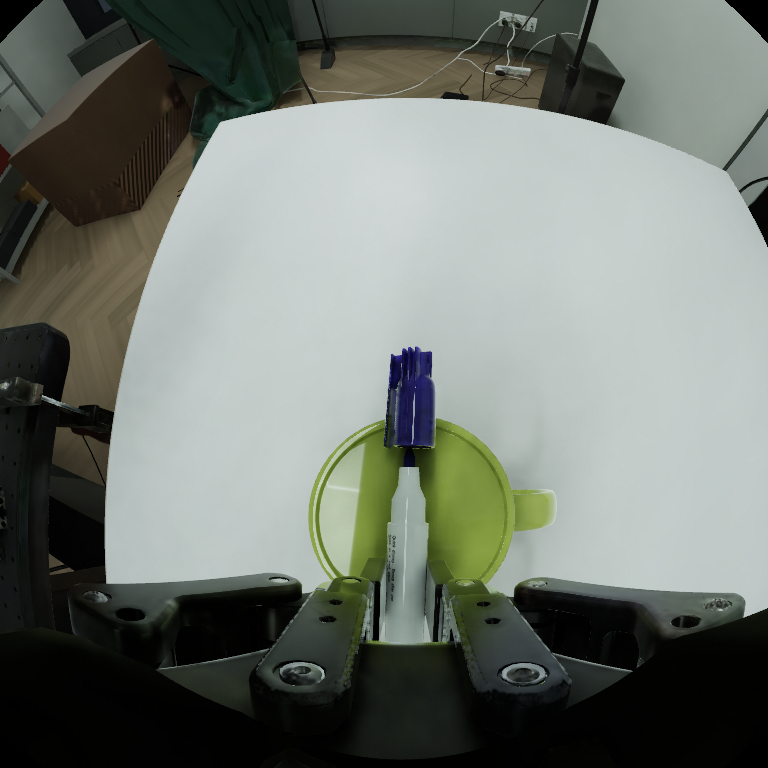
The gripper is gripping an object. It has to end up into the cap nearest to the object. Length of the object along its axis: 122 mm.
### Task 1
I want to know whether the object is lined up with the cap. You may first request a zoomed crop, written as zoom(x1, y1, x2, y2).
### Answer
zoom(390, 390, 490, 490)
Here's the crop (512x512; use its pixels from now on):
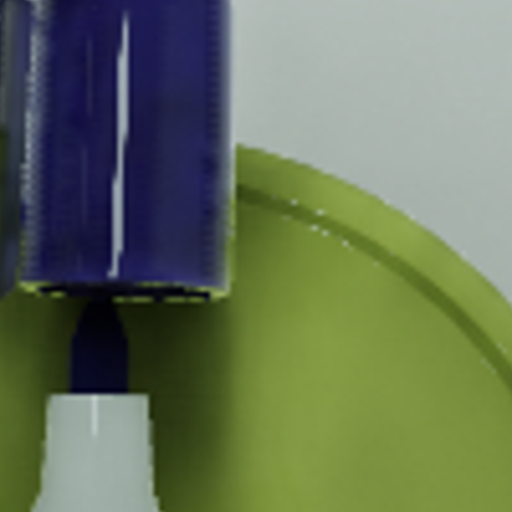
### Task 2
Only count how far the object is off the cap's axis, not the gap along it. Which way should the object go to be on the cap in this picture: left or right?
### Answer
right
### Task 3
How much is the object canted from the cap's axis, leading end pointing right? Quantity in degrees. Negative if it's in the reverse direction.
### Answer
-2
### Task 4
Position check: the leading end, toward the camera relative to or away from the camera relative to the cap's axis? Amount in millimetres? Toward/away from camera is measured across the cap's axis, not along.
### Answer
Can't tell exactly from this view: probably between 7.0 mm toward and 11.0 mm away. I'd look again from closer, or from another side.
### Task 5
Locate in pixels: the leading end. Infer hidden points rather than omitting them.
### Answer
(100, 294)
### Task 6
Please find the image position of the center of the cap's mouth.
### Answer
(124, 291)
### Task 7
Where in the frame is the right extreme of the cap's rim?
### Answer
(214, 294)
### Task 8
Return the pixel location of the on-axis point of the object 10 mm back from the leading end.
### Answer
(98, 430)
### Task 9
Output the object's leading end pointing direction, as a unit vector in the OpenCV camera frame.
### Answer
[0.03, -0.96, 0.28]
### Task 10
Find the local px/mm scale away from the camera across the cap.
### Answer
1.2
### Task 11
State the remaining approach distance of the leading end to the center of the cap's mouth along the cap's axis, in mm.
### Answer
0.4 mm
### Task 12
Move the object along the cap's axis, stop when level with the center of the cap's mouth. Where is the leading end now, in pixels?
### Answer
(100, 290)
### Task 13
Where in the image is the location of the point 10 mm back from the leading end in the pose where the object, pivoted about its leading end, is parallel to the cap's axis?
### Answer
(93, 430)
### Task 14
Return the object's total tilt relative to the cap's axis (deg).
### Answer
2
